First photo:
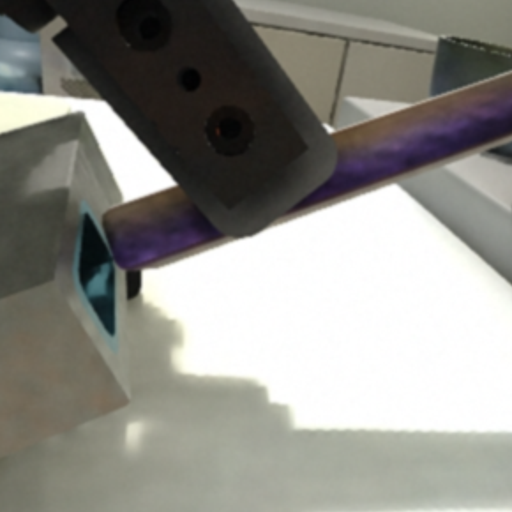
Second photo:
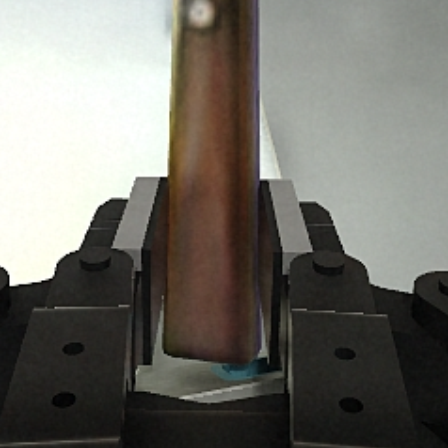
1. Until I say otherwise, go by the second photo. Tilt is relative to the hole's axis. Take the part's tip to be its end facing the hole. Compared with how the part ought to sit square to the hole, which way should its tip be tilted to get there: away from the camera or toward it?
Toward it
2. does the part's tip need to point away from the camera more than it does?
no
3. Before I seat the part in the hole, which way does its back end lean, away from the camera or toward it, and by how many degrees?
Toward the camera, by 2 degrees.
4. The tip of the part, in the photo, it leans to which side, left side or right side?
left
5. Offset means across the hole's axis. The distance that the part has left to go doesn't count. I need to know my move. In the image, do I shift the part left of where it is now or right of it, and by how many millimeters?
Right of it, 13.3 mm
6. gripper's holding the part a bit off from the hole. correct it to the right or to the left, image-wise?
to the right
